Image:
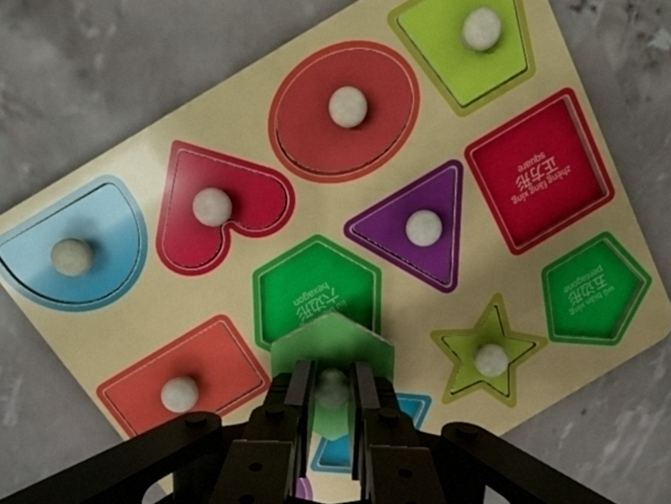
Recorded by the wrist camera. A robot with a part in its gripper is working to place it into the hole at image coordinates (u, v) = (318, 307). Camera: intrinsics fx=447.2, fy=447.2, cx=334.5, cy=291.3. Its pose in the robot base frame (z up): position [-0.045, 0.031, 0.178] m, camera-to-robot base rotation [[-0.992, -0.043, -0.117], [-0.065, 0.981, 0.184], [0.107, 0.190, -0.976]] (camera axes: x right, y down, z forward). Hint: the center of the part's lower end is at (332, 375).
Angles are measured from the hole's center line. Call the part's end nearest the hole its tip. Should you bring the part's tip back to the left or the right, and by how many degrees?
The left, 7°
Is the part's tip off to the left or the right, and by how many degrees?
The right, 7°
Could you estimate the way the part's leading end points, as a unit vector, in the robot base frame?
[-0.11, -0.08, -0.99]
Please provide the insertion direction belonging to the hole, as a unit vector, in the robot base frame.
[0.00, 0.00, -1.00]
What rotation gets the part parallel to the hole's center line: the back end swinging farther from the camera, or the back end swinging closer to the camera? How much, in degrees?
Closer, 2°
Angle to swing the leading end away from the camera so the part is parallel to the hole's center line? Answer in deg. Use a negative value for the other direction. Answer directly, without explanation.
2
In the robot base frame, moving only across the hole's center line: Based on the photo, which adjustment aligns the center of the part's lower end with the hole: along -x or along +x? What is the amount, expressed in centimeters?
+x, 0.52 cm
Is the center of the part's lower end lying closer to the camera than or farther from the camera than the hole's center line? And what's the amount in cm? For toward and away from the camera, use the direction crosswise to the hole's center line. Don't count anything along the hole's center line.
Farther, 2.18 cm
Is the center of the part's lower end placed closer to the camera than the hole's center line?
No
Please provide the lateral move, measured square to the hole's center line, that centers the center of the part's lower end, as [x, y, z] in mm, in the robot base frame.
[5.2, -21.3, 0.0]
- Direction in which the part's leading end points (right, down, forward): [0.01, -0.26, 0.97]
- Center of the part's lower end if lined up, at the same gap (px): (322, 318)
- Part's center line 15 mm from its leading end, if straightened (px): (337, 392)
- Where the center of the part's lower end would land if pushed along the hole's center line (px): (328, 358)
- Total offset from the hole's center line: 2.19 cm
